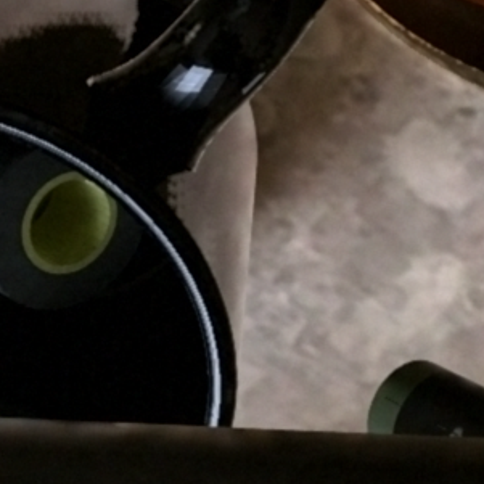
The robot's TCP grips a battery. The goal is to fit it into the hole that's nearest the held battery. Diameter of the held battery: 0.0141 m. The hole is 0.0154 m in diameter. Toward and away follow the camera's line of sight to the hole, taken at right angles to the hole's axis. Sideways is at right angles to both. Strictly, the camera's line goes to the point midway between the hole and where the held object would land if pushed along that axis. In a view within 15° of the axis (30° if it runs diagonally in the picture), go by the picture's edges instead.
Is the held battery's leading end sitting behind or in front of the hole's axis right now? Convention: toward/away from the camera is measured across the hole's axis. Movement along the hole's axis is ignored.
Behind
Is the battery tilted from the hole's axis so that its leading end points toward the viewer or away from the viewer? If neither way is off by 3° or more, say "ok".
Away
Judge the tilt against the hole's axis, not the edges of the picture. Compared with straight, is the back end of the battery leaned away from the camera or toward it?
Toward the camera
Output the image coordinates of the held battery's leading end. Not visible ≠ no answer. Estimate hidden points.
[401, 406]
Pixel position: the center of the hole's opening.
[70, 222]
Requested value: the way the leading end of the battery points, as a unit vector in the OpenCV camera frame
[-0.65, -0.22, 0.73]
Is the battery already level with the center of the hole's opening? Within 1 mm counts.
No
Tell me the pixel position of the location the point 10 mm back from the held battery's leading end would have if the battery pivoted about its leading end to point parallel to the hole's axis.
[458, 438]
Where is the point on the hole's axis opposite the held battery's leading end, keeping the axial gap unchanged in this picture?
[387, 399]
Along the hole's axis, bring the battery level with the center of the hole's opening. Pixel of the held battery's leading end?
[86, 230]
